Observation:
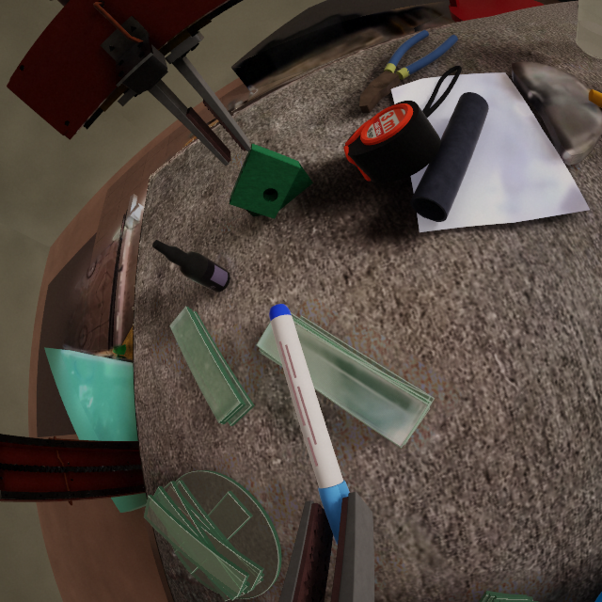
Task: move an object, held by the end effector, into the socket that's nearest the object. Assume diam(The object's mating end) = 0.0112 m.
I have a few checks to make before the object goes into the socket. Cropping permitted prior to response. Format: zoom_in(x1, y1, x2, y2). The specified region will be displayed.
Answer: zoom_in(100, 140, 360, 400)
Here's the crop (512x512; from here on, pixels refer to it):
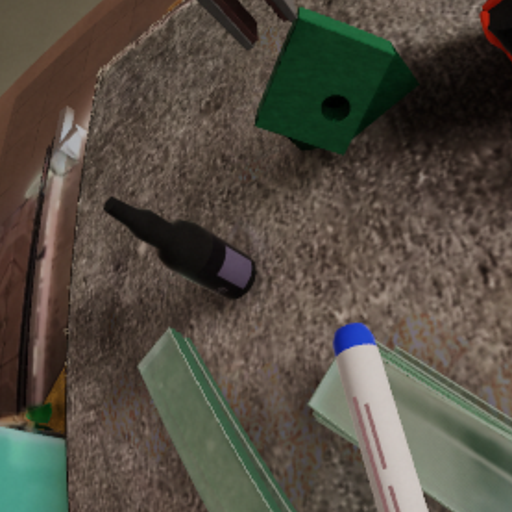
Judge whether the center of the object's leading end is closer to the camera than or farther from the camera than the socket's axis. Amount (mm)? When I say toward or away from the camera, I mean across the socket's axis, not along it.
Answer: 2 mm closer
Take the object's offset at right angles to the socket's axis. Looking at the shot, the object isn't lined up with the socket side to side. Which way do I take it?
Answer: Right
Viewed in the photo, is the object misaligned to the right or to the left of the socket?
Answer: Left
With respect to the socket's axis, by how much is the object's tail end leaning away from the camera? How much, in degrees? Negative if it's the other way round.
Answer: 19
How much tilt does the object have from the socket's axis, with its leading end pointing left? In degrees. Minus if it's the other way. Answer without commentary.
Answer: 9
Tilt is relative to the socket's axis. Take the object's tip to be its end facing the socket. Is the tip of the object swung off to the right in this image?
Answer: No.
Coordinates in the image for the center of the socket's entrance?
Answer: (335, 108)
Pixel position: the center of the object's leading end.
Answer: (348, 325)
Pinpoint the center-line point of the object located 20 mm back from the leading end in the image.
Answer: (368, 394)
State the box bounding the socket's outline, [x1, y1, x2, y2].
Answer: [320, 94, 350, 121]
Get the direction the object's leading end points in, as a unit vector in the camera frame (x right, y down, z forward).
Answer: [-0.28, -0.86, 0.42]
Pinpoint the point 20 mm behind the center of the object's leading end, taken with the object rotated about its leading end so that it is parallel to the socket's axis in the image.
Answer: (354, 383)
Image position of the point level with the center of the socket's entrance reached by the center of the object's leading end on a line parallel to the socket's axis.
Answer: (329, 104)
